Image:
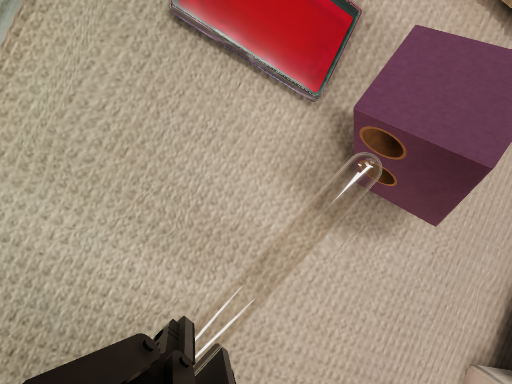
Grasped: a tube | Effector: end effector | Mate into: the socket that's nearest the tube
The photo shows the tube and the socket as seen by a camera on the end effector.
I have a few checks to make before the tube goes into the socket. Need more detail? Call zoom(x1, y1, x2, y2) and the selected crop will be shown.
zoom(270, 100, 450, 280)
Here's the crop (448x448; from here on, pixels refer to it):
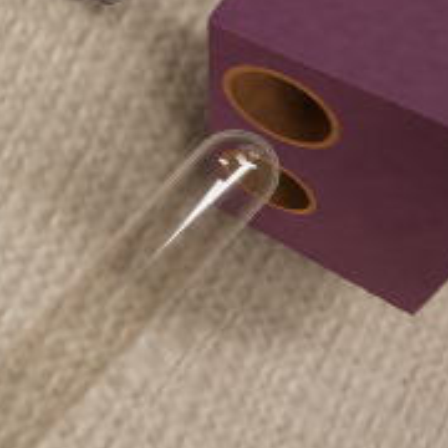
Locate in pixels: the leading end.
[261, 143]
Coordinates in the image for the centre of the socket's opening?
[278, 108]
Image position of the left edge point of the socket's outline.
[230, 79]
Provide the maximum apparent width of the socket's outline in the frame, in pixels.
113
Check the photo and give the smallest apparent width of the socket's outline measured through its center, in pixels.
52
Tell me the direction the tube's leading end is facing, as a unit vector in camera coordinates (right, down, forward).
[0.70, -0.71, 0.09]
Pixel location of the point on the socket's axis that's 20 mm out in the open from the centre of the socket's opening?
[229, 176]
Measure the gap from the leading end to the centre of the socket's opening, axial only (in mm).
6
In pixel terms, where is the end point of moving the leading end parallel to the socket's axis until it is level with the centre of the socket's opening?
[276, 121]
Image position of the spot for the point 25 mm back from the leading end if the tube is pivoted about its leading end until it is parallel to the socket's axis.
[200, 227]
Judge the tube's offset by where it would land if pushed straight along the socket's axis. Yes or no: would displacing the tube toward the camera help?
Yes
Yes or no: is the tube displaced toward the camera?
No
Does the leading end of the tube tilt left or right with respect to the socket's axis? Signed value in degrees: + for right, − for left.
+6.9
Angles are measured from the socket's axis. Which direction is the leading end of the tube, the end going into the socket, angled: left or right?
right
